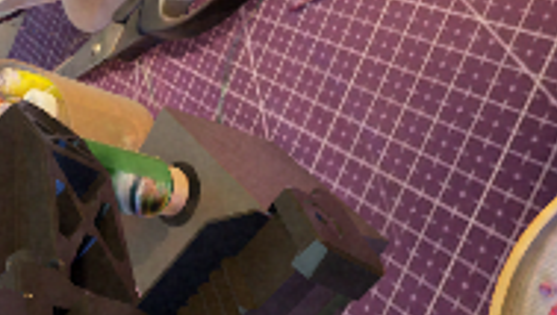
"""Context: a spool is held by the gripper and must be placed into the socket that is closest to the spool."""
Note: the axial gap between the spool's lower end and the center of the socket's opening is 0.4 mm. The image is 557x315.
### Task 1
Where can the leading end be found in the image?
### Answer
(172, 191)
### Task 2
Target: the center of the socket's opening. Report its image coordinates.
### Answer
(177, 193)
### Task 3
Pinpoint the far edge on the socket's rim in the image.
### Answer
(156, 188)
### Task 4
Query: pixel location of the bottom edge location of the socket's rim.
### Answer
(170, 226)
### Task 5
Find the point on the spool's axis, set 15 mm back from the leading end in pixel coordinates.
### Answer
(130, 182)
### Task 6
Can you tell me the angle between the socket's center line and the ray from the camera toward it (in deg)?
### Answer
48.5
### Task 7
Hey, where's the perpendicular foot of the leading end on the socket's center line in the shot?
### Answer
(176, 193)
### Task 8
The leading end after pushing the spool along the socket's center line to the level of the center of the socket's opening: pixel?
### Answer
(173, 192)
